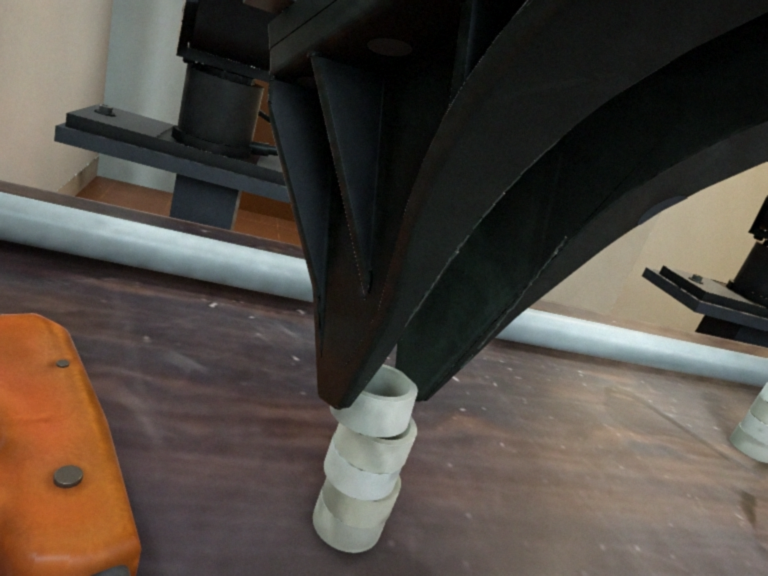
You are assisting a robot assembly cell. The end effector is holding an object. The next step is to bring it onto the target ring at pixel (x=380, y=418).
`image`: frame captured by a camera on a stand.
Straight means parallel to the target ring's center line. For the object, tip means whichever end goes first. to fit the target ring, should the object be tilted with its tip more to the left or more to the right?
left
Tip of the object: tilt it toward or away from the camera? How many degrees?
Away, 4°
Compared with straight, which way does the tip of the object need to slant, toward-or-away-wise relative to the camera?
Away from the camera
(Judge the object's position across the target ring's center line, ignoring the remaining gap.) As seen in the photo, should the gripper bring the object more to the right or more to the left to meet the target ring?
It should bring it more to the right.
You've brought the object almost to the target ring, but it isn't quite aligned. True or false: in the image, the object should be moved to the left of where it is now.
False
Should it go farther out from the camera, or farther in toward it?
Farther out from the camera, 5.3 mm.
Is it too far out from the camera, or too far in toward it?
Too far in toward the camera, 5.3 mm.
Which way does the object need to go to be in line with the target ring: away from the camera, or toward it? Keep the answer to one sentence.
It needs to go away from the camera.
